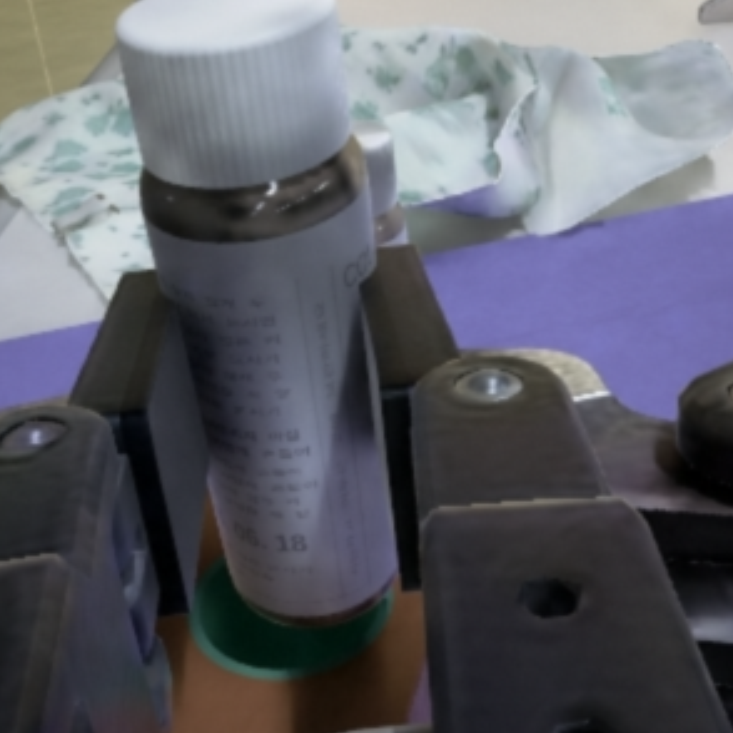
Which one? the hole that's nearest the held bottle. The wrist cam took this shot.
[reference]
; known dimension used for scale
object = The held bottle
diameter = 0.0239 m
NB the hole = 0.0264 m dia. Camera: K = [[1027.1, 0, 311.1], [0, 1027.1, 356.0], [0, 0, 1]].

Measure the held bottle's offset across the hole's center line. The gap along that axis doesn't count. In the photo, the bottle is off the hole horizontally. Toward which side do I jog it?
The left side
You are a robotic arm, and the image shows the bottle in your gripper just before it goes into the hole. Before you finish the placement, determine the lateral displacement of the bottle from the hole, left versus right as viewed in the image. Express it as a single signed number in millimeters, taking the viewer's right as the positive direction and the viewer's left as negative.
+5 mm
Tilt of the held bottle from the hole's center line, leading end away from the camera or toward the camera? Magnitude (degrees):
away, 6.0°
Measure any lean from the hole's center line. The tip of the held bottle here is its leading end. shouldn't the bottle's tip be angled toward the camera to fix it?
yes
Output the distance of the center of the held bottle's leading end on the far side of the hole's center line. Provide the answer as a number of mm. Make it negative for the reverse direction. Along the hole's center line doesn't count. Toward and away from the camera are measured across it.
-2
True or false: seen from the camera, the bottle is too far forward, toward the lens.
True
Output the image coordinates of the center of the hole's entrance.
x=290, y=598
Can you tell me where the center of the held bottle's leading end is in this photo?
x=317, y=564
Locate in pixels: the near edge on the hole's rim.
x=299, y=668
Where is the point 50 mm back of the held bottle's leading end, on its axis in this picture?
x=266, y=257
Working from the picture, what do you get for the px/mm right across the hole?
6.9
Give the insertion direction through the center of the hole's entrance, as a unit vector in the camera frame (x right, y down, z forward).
[0.11, 0.85, 0.51]
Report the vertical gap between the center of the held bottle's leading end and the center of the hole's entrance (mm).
8 mm
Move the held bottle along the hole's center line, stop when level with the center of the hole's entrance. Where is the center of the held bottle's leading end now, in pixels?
x=323, y=605
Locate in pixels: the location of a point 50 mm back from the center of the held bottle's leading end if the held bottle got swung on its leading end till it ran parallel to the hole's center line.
x=269, y=235
